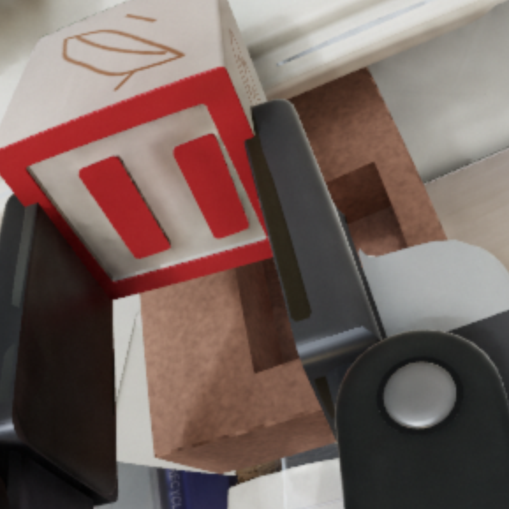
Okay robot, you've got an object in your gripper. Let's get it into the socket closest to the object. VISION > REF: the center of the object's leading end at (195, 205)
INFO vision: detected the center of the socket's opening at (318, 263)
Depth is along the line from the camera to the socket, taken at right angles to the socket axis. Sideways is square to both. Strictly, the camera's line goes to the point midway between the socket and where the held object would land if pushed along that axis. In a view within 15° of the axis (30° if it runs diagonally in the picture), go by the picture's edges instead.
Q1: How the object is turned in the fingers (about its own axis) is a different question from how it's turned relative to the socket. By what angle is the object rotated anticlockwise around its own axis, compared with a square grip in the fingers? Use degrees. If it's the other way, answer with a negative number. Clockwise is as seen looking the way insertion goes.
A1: -5

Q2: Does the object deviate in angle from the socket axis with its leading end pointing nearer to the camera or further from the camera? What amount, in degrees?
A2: 5° nearer

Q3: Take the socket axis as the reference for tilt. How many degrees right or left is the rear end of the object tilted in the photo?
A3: 13° right.

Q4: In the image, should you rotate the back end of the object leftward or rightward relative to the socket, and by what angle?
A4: Leftward, 13°

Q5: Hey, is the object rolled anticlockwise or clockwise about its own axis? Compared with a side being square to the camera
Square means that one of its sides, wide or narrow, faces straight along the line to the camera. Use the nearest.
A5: clockwise

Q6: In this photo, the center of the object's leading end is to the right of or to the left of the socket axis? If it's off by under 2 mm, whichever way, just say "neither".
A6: left

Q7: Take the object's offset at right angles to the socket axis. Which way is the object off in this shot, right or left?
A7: It's off to the left.

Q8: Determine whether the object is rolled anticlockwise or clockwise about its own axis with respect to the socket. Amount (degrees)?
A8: 1° clockwise

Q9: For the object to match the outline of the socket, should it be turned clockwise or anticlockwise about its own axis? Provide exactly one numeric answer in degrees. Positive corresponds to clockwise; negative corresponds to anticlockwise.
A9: -1
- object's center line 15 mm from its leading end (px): (156, 133)
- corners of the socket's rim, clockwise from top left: (227, 226), (374, 161), (430, 308), (254, 373)
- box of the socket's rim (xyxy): [227, 161, 430, 373]
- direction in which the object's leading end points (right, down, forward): [0.33, 0.67, 0.67]
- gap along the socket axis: 31.5 mm
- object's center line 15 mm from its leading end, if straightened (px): (140, 152)
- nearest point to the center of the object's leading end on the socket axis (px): (246, 177)
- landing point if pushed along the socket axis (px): (277, 283)
